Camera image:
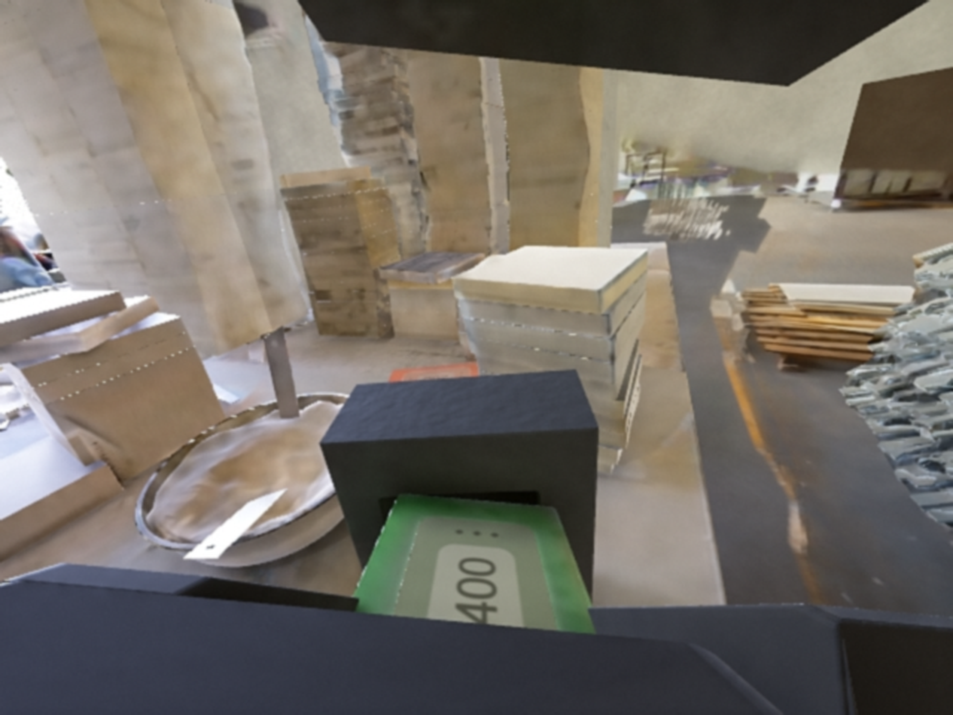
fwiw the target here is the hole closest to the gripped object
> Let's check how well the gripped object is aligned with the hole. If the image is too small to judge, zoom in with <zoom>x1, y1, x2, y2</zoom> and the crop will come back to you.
<zoom>290, 375, 630, 715</zoom>
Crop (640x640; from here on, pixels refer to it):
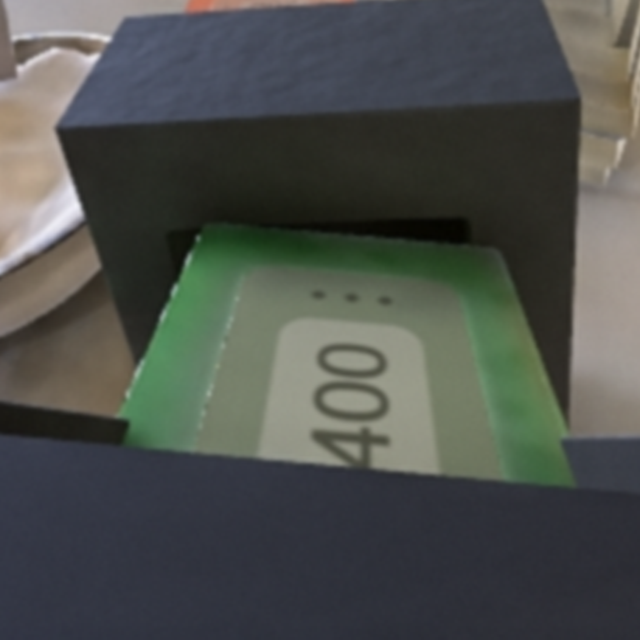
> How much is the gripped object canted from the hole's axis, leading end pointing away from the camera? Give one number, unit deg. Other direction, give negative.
19
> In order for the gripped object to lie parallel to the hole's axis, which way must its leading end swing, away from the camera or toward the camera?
Toward
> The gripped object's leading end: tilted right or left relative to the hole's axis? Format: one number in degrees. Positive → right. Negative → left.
0
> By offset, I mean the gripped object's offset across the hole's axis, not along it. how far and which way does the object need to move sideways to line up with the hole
5 mm left
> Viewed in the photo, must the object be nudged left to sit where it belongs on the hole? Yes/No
Yes
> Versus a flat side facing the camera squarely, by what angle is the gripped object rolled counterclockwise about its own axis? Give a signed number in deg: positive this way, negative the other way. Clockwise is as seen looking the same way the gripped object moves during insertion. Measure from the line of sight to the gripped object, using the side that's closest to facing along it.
-3
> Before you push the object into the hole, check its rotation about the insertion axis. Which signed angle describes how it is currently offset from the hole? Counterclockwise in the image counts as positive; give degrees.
-10°
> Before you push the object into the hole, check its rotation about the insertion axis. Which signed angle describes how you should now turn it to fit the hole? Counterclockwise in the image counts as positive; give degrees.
+10°
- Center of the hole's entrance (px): [323, 281]
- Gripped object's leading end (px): [345, 303]
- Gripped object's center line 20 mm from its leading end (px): [343, 370]
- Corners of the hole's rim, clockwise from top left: [163, 229], [470, 215], [475, 330], [194, 339]
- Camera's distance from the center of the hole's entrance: 16.4 cm
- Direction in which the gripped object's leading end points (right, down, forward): [0.01, -0.12, 0.99]
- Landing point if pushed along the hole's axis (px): [347, 283]
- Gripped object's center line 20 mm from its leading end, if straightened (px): [340, 401]
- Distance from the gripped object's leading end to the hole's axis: 5 mm
